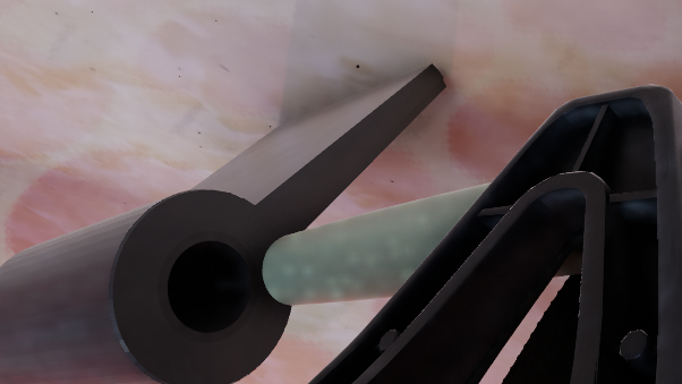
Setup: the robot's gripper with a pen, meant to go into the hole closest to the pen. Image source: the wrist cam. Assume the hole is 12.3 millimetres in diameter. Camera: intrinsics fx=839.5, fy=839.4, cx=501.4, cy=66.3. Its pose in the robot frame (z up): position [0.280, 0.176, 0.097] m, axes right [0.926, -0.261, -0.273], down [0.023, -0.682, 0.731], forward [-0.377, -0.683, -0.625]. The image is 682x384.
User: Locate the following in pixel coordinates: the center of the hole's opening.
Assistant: (210, 286)

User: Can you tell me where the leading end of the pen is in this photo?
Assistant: (286, 270)

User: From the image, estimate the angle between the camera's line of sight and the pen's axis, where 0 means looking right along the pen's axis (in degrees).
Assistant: 36°

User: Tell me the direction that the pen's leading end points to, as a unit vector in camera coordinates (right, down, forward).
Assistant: [-0.76, 0.26, 0.60]

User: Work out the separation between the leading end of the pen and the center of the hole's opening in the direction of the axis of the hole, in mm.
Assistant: 4 mm

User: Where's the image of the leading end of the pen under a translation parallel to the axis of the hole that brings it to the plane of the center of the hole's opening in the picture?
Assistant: (270, 274)

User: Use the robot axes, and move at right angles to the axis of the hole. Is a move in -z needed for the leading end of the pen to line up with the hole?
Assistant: No

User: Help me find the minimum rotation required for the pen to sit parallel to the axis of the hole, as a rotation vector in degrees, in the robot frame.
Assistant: [0, -1, 3]

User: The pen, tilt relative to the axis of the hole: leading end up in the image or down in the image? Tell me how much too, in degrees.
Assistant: Up, 1°

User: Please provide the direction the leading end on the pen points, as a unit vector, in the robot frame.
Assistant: [-0.92, -0.39, 0.02]

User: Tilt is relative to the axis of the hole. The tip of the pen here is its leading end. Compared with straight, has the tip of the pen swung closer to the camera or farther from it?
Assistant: closer

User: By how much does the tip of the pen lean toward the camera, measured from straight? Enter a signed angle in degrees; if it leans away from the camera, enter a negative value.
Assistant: 3°

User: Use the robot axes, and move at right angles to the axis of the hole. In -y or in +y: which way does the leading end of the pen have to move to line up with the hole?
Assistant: +y

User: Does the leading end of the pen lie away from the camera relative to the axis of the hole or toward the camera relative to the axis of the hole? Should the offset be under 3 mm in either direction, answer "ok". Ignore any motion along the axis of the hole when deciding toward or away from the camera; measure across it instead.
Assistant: Away

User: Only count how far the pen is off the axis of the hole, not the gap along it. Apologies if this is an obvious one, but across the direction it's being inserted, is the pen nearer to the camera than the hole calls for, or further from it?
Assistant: further
